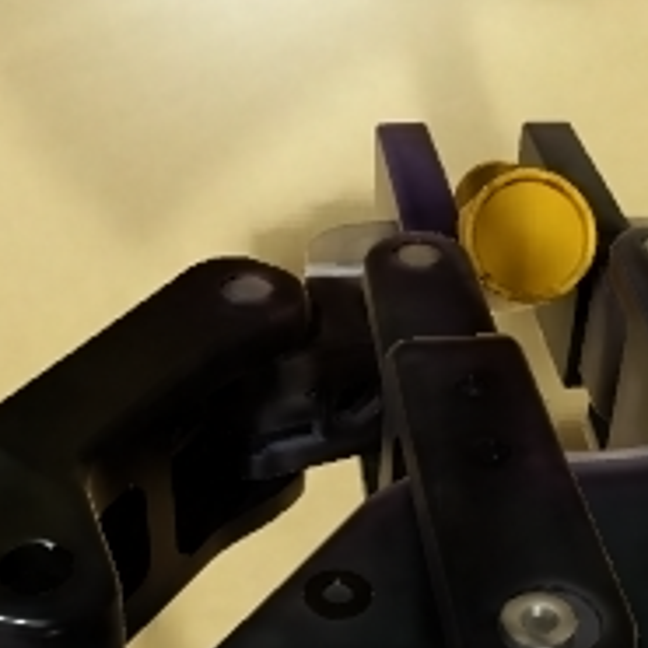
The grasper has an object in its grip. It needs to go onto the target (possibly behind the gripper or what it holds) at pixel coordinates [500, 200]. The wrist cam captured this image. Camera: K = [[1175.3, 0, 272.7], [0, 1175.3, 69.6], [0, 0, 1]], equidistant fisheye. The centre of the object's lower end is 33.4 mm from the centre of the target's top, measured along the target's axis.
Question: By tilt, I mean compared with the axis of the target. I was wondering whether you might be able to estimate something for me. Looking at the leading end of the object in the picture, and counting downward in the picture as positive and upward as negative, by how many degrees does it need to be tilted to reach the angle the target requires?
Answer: -6°
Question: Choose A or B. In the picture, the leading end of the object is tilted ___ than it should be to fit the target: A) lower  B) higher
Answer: A
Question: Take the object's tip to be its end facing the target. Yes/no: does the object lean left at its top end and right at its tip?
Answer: no
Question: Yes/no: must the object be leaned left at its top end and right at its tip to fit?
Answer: yes
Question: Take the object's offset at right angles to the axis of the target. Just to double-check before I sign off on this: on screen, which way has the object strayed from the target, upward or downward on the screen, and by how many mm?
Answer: Downward, 8.3 mm
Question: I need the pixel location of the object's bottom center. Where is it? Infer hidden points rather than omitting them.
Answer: x=505, y=251
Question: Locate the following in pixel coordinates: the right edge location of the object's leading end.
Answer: x=564, y=251
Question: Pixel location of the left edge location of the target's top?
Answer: x=462, y=201
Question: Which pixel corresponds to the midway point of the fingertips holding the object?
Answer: x=468, y=185
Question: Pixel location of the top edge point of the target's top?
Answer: x=499, y=162
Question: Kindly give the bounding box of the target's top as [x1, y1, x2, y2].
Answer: [462, 162, 537, 238]
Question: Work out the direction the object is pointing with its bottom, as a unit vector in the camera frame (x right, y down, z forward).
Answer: [-0.01, 0.27, 0.96]
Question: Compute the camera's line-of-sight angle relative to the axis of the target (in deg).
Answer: 4
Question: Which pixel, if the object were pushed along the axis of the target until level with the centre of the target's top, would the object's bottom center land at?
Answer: x=497, y=254
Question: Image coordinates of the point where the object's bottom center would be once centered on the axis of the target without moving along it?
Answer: x=508, y=185
